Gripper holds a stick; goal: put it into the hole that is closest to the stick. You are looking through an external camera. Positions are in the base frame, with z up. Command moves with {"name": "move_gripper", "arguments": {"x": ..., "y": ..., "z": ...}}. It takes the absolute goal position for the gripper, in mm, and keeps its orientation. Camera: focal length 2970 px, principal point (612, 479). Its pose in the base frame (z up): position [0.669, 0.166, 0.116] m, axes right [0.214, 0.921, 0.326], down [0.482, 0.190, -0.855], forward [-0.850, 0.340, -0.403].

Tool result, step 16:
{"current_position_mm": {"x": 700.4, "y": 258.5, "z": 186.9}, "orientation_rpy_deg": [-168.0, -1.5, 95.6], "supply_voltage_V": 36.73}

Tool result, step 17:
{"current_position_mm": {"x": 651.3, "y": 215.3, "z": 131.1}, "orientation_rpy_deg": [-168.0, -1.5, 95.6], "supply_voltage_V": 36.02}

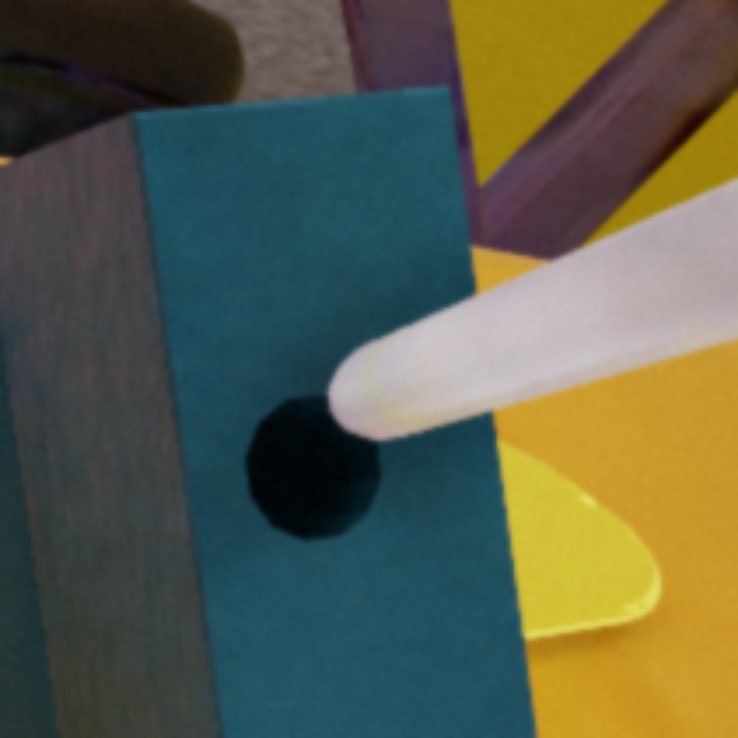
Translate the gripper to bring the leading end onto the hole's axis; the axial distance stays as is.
{"name": "move_gripper", "arguments": {"x": 653.5, "y": 213.7, "z": 127.9}}
